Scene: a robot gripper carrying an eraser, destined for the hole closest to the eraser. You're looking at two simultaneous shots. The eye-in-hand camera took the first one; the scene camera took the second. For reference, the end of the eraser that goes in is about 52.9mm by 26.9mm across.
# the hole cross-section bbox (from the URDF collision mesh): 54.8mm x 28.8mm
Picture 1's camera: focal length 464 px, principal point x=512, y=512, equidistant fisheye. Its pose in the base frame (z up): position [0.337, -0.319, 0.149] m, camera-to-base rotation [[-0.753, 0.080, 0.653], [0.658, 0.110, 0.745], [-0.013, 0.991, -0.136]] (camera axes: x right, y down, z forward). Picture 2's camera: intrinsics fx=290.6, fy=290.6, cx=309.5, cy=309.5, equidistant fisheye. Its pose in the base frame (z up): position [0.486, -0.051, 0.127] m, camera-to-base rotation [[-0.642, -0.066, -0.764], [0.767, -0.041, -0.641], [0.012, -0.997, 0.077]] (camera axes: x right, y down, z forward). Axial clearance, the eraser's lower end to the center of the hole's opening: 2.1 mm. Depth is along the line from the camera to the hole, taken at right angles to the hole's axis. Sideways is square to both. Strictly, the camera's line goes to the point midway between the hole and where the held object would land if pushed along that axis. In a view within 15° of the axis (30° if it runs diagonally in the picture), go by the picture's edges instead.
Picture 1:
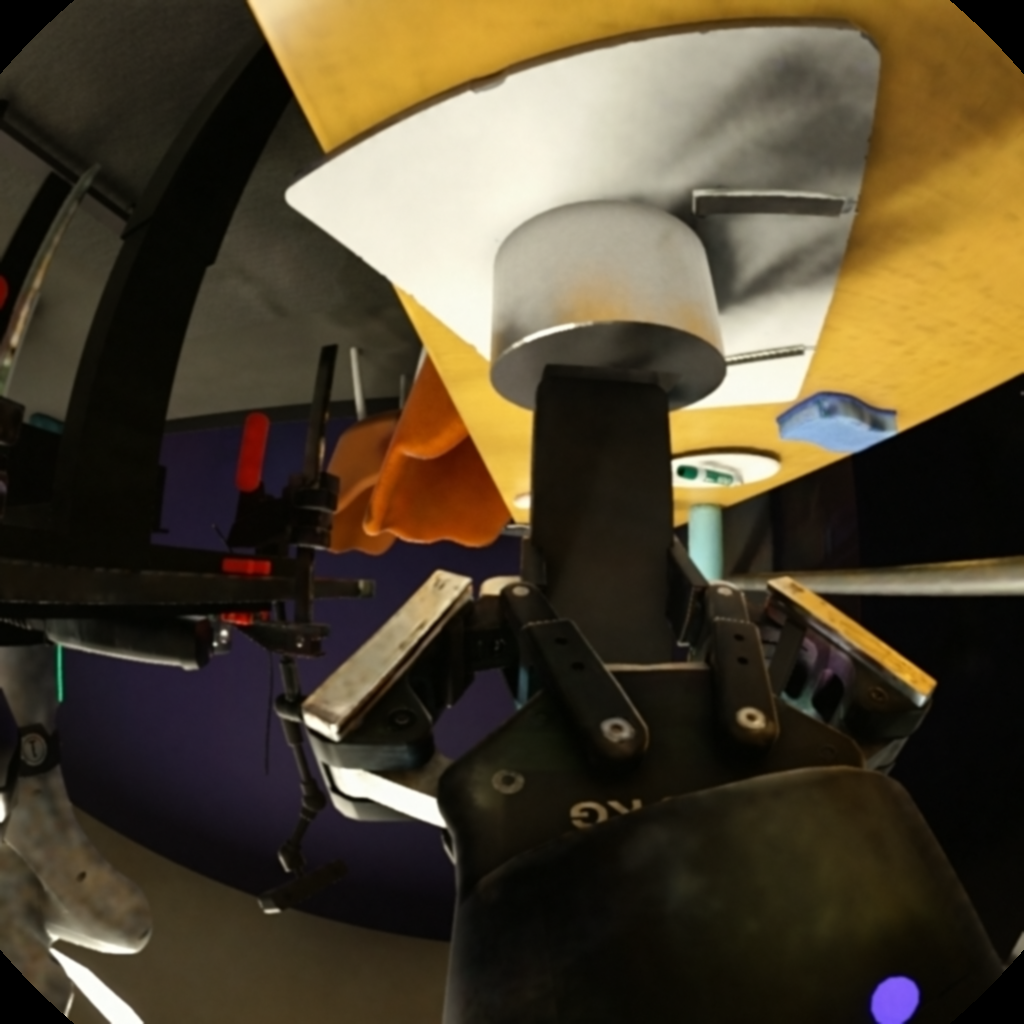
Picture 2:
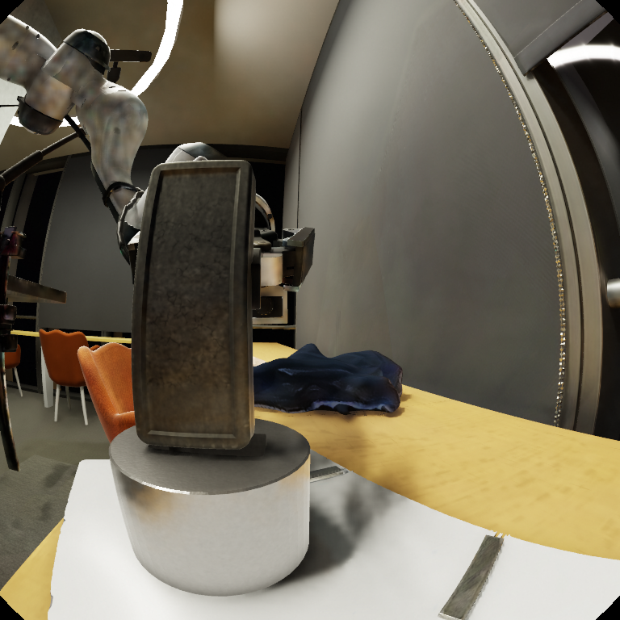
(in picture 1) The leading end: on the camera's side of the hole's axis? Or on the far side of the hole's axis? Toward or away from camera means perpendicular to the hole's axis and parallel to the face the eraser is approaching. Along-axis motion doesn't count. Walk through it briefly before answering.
Picture 1: leading end at x=597, y=391, hole at x=609, y=382
Picture 2: leading end at x=198, y=441, hole at x=208, y=441
Let g be the gap along the axis, d the offset away from picture 1's camera, and s the offset to the right in picture 1
s ≈ -4.7 mm
In picture 1 it looks 3.4 mm out along the axis: 0.92 g + 0.4 d + 0.01 s = 3.4
In picture 2 it looks 0.5 mm out along the axis: 0.93 g - 0.37 d = 0.5
Solving: g = 2.1 mm, d = 3.9 mm
=> far side
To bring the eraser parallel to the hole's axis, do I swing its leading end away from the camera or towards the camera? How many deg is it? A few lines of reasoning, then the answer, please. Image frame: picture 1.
If it were straight, the eraser would be seen about 67° from end-on
It's seen about 65° from end-on
Its back end leans 67 - 65 = 2° towards the camera, so its leading end points away from the camera
=> 2° towards
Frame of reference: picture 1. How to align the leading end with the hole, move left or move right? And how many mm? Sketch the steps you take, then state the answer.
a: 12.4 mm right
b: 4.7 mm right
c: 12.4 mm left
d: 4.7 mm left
Leading end at x=597, y=391, hole at x=609, y=382
Gap along the axis ≈ 2.1 mm
Pushed straight in, it lands at x=597, y=387
Its miss has a component of 11.7 px left
Scale that way ≈ 2.47 px/mm
Offset = 11.7 / 2.47 = 4.7 mm
=> b
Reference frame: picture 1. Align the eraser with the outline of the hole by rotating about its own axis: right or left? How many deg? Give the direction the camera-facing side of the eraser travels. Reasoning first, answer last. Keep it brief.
Across its leading end, its midline runs from x=540, y=388 to x=652, y=396
Matched to the hole, that would run from x=540, y=387 to x=651, y=396
So it's rolled about 1° left
=> 1° right
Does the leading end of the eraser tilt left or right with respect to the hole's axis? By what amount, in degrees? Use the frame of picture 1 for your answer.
1° right
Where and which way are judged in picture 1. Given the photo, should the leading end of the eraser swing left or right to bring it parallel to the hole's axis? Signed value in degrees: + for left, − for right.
1
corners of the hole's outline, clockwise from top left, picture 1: x=544, y=363, x=685, y=373, x=661, y=400, x=537, y=393
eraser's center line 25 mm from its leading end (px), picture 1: x=598, y=450
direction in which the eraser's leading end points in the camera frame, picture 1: [0.04, -0.98, 0.17]
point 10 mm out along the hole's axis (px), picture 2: x=207, y=422
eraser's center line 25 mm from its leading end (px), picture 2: x=194, y=387
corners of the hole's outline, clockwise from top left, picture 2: x=144, y=446, x=165, y=427, x=267, y=433, x=265, y=456
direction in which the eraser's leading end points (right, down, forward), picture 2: [0.02, 0.99, -0.11]
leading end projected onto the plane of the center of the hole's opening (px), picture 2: x=198, y=445
